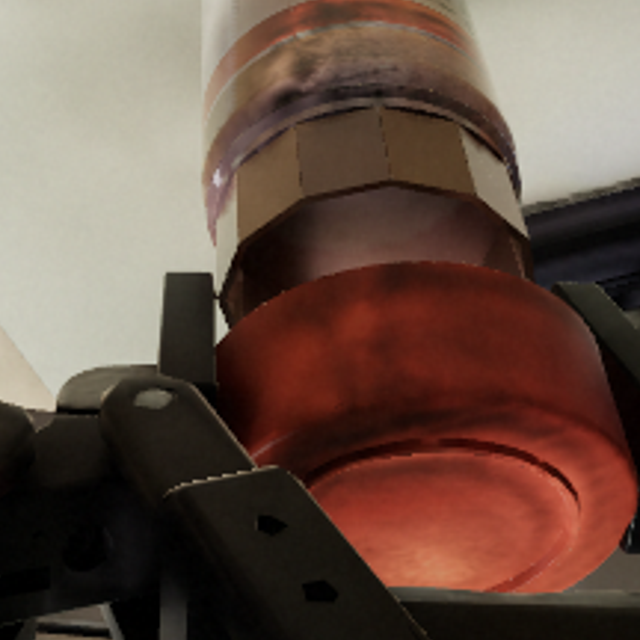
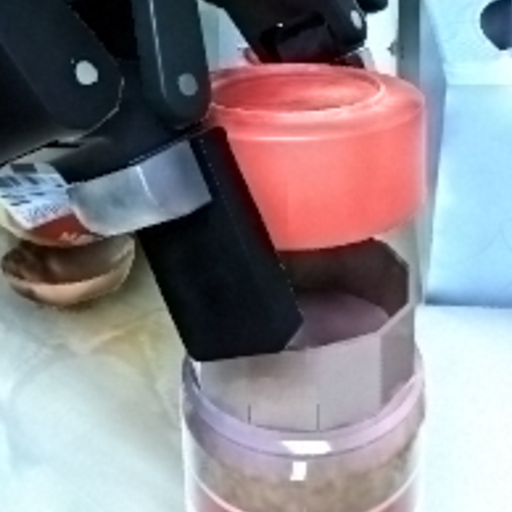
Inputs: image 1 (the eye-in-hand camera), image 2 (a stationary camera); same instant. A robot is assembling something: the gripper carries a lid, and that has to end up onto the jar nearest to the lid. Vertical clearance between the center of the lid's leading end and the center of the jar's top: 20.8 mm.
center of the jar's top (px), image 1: [376, 298]
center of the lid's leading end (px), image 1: [395, 399]
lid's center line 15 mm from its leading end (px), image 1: [412, 496]
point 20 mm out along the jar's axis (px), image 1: [393, 405]
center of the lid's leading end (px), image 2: [289, 184]
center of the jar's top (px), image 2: [301, 277]
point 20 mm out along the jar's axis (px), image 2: [300, 189]
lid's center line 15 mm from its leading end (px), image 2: [288, 114]
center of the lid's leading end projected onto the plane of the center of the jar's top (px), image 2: [290, 275]
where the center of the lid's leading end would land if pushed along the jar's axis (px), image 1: [377, 287]
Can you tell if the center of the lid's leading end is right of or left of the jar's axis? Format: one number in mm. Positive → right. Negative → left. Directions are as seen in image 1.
0.3
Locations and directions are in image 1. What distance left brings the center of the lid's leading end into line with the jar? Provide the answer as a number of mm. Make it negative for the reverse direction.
0.3
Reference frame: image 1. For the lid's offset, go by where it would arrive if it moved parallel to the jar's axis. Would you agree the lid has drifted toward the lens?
Yes
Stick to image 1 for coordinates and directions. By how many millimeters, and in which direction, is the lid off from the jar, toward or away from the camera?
2.4 mm toward the camera
